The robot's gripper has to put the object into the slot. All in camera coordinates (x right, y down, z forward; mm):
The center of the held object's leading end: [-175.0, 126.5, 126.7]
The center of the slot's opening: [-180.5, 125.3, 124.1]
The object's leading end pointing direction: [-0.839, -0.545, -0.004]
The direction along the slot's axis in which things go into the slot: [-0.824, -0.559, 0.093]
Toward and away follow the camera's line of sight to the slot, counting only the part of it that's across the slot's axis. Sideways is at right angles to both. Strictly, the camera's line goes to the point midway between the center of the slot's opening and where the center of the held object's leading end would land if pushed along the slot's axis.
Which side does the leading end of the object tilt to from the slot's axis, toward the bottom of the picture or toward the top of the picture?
down

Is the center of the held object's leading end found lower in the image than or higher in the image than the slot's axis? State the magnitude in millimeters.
higher, 3.7 mm

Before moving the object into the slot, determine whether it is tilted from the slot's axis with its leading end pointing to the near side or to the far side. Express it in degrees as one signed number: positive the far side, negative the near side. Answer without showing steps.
-2
